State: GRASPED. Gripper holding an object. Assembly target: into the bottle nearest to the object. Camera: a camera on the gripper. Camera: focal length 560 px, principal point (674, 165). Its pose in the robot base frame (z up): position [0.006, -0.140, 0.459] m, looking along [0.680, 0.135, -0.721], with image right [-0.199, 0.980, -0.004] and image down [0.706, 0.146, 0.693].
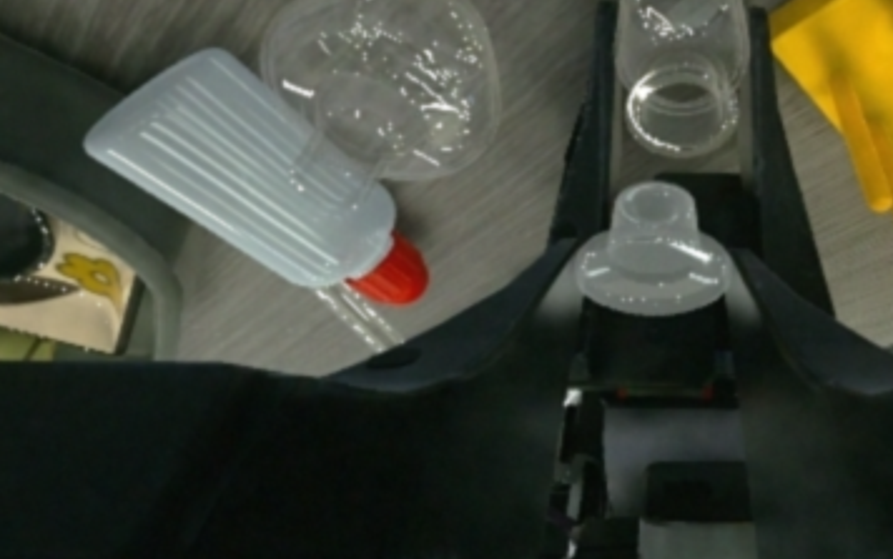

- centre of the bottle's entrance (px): (681, 117)
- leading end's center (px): (655, 206)
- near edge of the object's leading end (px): (654, 180)
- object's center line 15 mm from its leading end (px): (653, 254)
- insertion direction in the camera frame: [0.00, -0.69, 0.72]
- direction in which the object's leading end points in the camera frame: [0.00, -0.76, 0.66]
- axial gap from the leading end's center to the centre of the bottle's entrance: 2.57 cm
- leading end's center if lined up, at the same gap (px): (682, 181)
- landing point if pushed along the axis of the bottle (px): (657, 142)

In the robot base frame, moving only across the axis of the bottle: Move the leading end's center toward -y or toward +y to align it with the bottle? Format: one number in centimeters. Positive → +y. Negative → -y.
0.52

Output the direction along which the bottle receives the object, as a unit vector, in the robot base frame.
[0.00, 0.00, -1.00]

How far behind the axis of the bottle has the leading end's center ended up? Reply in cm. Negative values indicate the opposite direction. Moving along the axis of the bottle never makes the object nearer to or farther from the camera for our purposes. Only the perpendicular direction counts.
0.97

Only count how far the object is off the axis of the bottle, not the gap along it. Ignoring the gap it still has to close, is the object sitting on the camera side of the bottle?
No

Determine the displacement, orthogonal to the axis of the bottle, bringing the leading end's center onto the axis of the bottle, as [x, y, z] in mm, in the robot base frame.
[-10.8, 5.2, 0.0]
